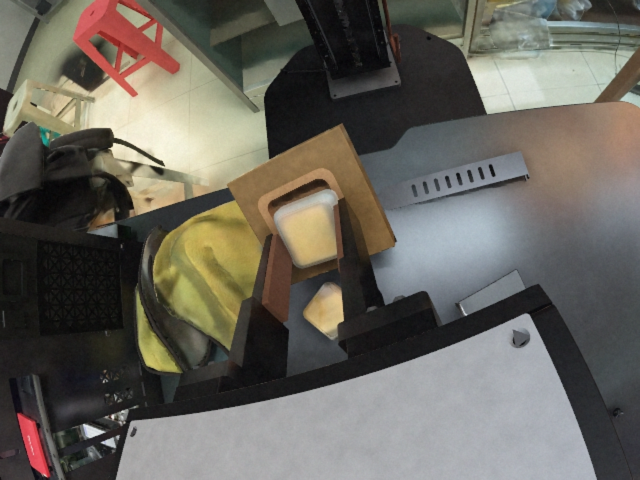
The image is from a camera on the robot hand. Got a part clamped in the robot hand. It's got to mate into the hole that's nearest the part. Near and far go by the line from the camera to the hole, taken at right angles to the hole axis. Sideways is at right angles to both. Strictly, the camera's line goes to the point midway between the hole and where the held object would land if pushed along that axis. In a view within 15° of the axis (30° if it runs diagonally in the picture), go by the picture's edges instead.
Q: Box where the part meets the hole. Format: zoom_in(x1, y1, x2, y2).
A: zoom_in(260, 140, 440, 320)
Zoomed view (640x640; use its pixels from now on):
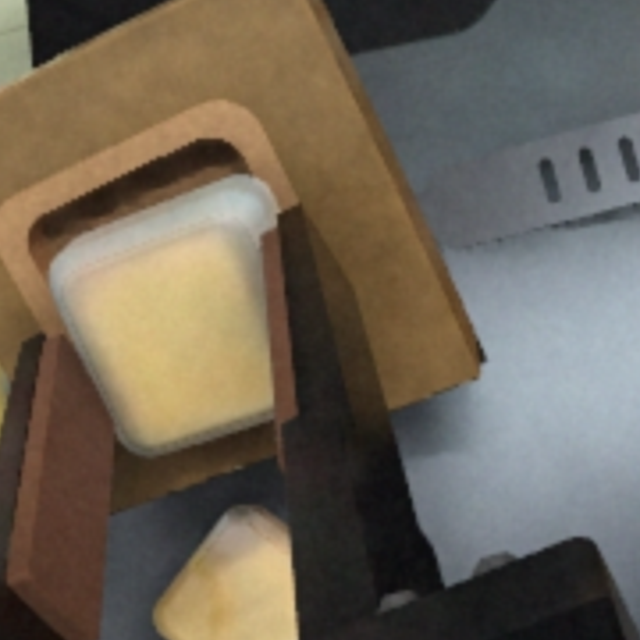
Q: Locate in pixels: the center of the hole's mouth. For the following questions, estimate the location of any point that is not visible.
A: [174, 284]
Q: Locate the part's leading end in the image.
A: [200, 308]
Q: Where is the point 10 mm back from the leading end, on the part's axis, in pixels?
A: [188, 330]
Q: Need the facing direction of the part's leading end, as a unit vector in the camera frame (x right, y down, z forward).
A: [0.16, -0.35, 0.92]
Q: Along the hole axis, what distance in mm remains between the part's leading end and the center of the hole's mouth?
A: 5 mm
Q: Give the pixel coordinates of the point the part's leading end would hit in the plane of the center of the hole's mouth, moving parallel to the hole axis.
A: [205, 294]
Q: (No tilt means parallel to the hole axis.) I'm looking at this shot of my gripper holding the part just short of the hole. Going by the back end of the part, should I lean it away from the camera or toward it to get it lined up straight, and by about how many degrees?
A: Away from the camera, 4°
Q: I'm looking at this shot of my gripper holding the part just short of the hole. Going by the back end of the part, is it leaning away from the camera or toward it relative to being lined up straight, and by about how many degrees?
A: Toward the camera, 4°
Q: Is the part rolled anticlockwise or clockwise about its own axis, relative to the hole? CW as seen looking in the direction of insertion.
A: clockwise
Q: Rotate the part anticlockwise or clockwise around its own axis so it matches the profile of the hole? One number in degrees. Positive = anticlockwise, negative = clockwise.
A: 4
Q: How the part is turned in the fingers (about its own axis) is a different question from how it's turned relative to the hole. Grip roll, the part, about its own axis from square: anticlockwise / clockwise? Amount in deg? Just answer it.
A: 6° clockwise
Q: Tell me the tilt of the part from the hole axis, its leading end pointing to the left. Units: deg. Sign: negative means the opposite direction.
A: -2
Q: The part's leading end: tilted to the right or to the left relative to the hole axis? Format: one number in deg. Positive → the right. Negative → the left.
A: 2
